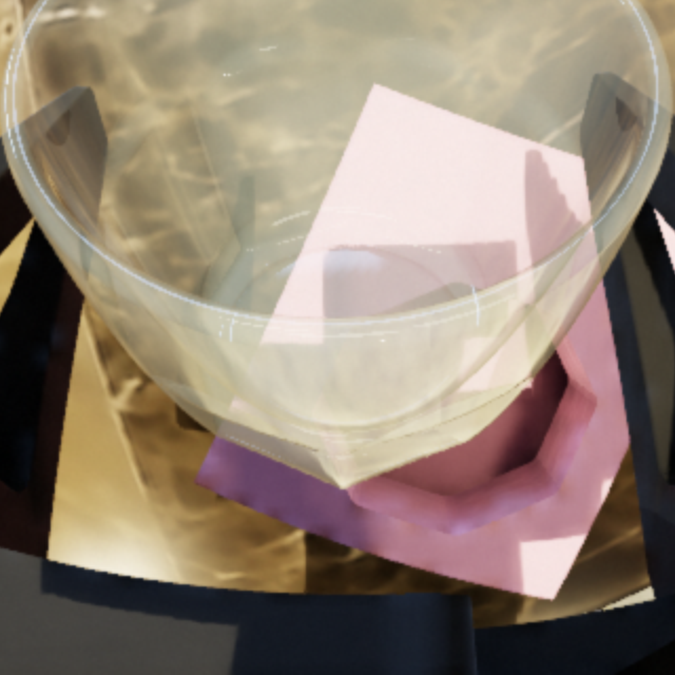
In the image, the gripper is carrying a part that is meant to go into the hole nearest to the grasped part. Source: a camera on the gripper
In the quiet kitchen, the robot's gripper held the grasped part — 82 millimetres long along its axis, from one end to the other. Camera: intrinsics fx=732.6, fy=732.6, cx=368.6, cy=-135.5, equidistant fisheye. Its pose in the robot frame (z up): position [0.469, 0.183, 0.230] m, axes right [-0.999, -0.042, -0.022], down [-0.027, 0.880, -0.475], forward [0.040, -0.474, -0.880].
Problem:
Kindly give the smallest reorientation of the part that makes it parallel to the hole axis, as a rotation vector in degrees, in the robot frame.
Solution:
[-35, 0, 0]
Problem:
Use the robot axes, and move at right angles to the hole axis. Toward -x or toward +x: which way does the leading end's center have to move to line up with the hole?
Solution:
-x
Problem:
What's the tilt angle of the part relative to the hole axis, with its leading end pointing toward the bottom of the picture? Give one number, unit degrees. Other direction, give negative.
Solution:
35
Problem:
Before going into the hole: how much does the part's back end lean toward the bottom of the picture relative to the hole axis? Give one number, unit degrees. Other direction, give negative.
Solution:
-35
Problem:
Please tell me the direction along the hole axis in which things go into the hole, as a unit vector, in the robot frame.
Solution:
[0.00, 0.00, -1.00]
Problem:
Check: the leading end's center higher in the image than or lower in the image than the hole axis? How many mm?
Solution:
Higher, 28.8 mm
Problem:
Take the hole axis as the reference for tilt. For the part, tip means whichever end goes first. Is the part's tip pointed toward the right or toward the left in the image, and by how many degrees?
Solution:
Toward the left, 2°
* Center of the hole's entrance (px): (457, 414)
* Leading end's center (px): (345, 343)
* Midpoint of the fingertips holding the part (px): (339, 116)
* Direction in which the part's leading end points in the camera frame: [-0.01, 0.90, 0.44]
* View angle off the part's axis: 26 degrees
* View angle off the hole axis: 16 degrees
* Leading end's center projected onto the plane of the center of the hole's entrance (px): (355, 314)
